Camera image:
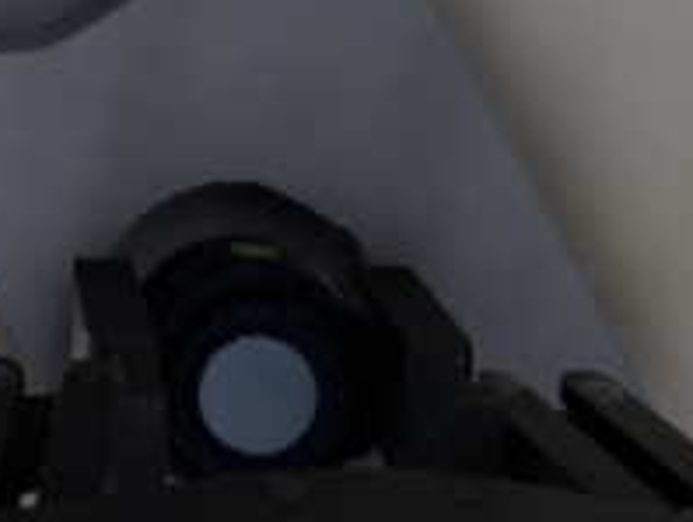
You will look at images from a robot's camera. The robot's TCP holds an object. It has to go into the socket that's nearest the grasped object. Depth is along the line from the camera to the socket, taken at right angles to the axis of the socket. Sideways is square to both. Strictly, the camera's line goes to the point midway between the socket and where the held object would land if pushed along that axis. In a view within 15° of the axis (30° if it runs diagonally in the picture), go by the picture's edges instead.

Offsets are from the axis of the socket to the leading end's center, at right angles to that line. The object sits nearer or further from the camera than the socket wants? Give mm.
Further, 3.2 mm.
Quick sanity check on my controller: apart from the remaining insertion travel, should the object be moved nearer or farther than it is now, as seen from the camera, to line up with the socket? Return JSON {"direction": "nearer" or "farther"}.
{"direction": "nearer"}
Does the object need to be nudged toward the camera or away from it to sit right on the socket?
Toward it
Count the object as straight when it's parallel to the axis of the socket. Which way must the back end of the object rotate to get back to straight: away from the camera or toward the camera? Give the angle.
Away from the camera, 7°
